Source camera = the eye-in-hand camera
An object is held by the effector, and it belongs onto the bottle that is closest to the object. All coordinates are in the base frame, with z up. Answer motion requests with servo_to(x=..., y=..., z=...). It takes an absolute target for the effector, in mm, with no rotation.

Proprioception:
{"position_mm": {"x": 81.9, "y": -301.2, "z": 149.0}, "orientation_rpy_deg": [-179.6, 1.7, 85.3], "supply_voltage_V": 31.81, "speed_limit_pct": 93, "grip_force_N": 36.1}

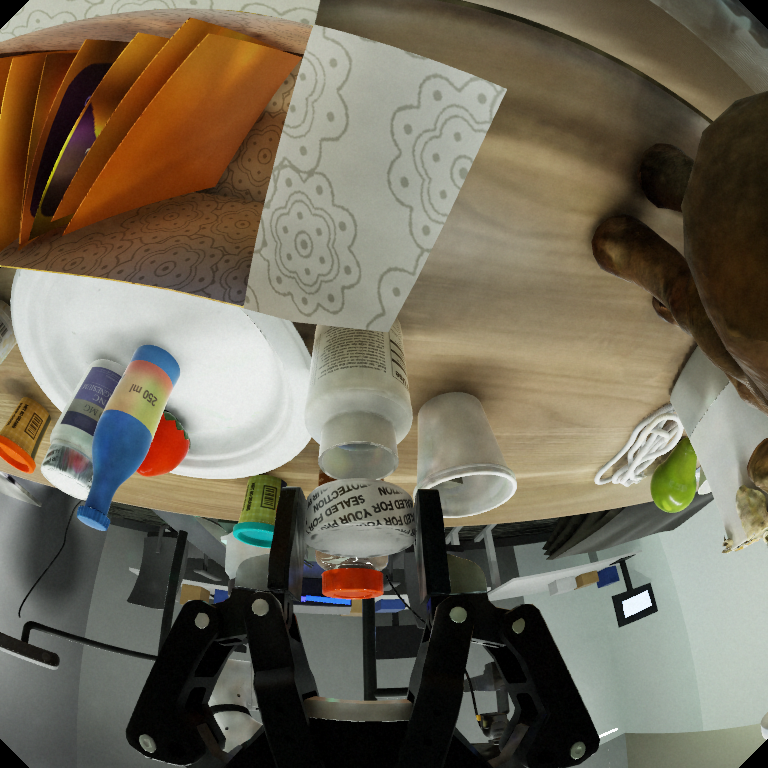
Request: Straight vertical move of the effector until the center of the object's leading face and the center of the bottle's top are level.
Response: servo_to(x=81.9, y=-301.2, z=134.2)
